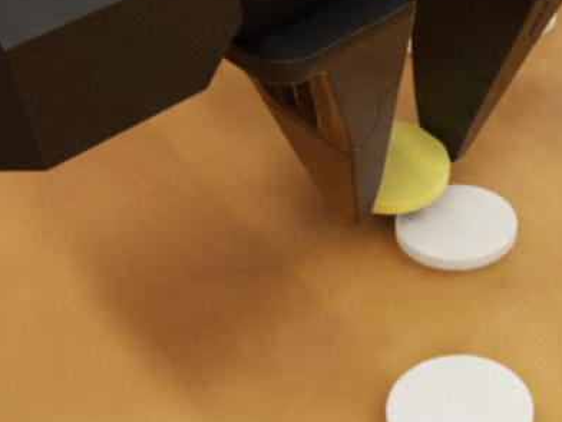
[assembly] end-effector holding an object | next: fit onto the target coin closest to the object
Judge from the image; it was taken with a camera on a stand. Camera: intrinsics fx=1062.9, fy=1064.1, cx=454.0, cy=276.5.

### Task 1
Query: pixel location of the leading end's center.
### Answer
(388,171)
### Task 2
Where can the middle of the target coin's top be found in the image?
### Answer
(456,219)
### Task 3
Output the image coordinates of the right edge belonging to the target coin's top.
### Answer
(517,218)
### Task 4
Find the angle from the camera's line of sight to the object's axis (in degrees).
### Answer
46.1°
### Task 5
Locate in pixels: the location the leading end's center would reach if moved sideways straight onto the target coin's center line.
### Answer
(456,193)
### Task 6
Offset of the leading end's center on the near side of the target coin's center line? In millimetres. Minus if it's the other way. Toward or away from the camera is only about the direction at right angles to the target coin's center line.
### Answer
-9.5
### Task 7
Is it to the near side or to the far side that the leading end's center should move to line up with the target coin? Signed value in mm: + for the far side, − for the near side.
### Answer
-9.5
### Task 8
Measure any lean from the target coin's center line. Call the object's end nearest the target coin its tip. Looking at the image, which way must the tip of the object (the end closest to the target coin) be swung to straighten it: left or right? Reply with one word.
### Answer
right
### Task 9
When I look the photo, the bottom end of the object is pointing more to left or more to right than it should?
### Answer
left
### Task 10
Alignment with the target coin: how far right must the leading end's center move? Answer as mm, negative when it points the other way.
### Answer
15.5
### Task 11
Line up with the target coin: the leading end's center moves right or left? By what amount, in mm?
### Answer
right, 15.5 mm
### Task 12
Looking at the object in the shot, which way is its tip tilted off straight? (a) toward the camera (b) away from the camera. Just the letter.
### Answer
b
